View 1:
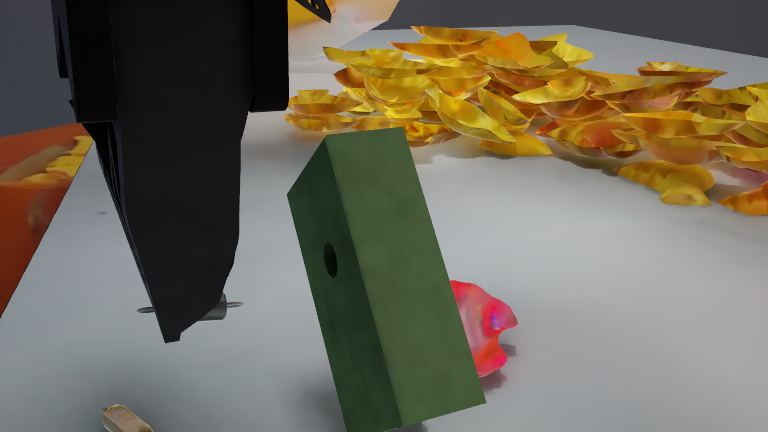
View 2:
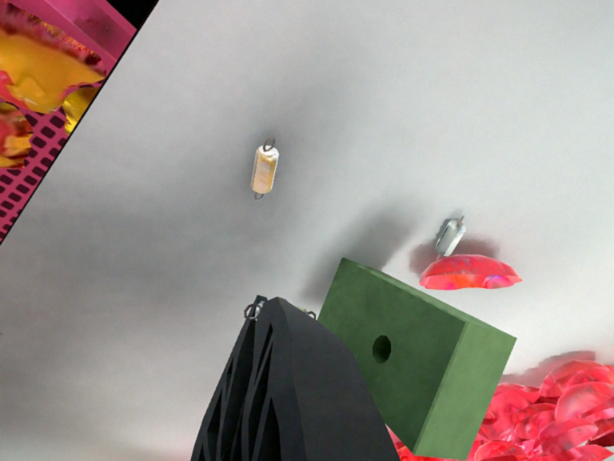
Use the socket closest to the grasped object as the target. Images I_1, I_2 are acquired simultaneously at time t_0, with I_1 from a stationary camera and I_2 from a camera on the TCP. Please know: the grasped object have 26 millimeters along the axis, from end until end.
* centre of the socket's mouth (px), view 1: (330, 259)
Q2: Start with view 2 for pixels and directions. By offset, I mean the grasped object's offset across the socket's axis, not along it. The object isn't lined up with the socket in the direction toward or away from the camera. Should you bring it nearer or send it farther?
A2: Nearer
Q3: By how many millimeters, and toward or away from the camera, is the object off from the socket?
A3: 6.1 mm away from the camera.
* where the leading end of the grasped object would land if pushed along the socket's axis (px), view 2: (372, 335)
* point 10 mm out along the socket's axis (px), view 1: (294, 266)
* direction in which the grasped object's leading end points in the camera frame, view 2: [0.82, 0.23, 0.53]
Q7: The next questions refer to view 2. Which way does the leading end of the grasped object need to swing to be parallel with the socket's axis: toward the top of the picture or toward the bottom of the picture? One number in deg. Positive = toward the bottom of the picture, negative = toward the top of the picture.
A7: 6
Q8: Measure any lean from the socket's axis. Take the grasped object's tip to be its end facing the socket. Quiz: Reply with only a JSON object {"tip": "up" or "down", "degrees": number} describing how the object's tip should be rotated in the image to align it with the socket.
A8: {"tip": "down", "degrees": 6}
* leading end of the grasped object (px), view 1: (244, 304)
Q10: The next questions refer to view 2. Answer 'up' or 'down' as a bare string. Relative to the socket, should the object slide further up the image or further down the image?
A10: down
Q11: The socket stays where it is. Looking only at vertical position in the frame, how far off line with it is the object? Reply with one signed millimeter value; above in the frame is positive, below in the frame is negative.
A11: +3.8 mm
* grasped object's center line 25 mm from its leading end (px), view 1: (141, 310)
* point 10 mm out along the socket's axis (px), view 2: (358, 343)
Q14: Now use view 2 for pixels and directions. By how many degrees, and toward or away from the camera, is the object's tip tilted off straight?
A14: 5 degrees, away from the camera.
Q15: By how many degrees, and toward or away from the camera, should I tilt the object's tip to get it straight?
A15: 5 degrees, toward the camera.
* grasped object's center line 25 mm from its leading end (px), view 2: (248, 311)
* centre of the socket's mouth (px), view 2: (381, 349)
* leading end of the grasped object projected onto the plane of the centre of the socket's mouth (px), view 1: (334, 286)
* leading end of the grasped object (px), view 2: (315, 320)
